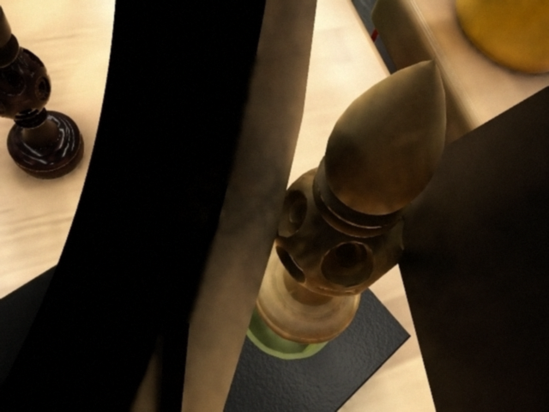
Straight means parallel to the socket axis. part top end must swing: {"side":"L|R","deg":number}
{"side":"R","deg":4}
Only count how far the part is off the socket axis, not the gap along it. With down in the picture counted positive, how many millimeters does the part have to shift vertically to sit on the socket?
-1.5 mm
